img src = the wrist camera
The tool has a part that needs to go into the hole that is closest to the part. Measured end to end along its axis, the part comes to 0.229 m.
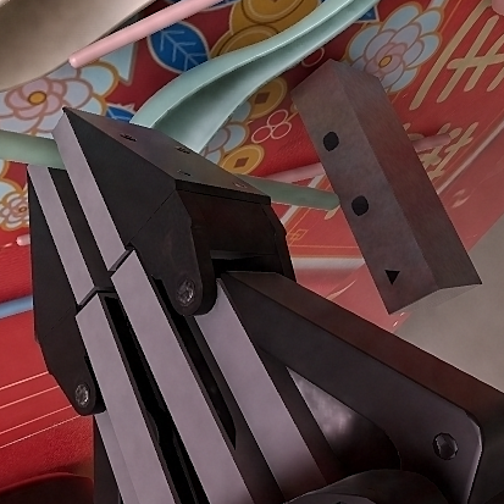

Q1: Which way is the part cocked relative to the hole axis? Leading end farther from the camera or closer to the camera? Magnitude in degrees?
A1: farther, 1 degree

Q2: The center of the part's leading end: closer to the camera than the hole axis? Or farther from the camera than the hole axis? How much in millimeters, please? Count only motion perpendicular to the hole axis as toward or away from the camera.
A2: farther, 2.7 mm

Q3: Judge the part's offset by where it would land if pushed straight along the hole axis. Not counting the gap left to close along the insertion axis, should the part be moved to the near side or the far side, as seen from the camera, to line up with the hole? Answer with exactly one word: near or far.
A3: near

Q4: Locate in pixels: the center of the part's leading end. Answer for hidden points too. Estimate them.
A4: (334, 201)

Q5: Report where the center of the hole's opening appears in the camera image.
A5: (360, 205)

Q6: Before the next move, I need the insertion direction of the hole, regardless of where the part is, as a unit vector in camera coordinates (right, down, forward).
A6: [0.63, 0.04, 0.78]

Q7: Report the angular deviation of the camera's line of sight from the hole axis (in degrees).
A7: 32 degrees

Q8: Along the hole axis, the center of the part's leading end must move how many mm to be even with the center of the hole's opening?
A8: 12.3 mm

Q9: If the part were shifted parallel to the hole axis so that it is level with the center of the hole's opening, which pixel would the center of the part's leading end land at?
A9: (353, 203)
